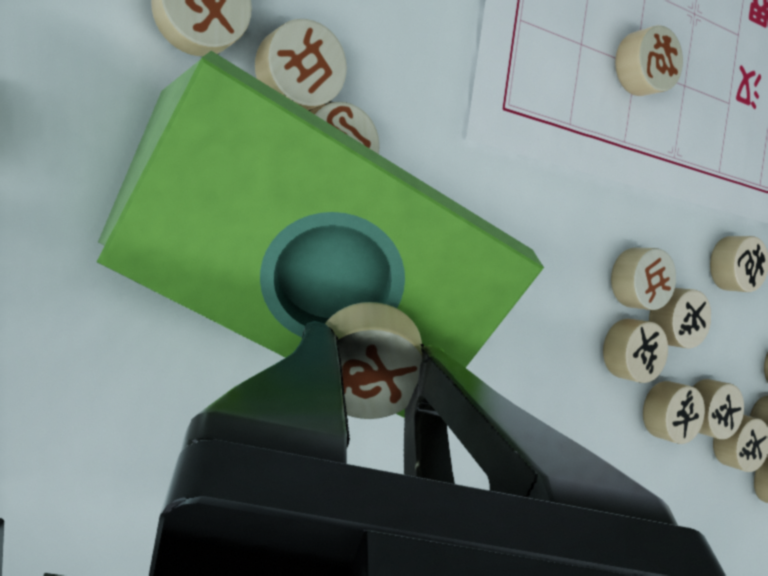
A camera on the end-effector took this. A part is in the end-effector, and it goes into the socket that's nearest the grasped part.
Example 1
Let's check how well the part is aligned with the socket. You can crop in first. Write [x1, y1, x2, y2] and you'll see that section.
[190, 150, 500, 460]
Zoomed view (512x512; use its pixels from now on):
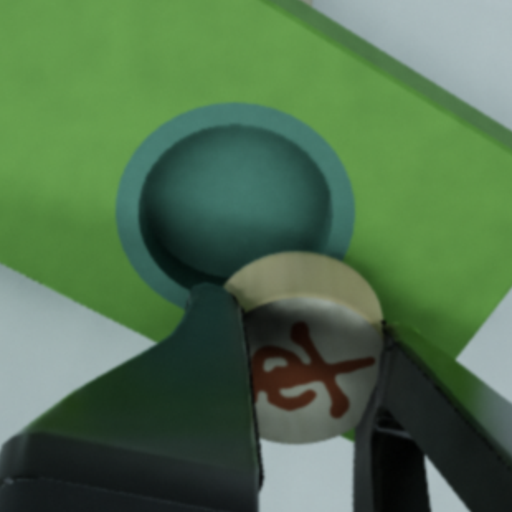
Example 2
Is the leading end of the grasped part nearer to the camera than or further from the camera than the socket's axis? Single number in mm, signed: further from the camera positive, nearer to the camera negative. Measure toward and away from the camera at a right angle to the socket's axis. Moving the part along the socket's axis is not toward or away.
14.9
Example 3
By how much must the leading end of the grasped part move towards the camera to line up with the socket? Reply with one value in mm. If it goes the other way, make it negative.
14.9
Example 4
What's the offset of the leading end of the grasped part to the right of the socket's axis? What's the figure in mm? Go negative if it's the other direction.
8.1
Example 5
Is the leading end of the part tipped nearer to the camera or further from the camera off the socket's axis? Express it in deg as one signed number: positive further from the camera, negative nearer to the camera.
-5
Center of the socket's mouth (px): (236, 216)
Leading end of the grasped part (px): (295, 322)
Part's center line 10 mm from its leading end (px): (298, 363)
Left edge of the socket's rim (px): (138, 218)
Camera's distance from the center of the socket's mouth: 16.5 cm
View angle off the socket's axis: 24°
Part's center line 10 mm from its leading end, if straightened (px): (297, 358)
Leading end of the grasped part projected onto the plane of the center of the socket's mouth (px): (294, 307)
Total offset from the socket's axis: 17.0 mm
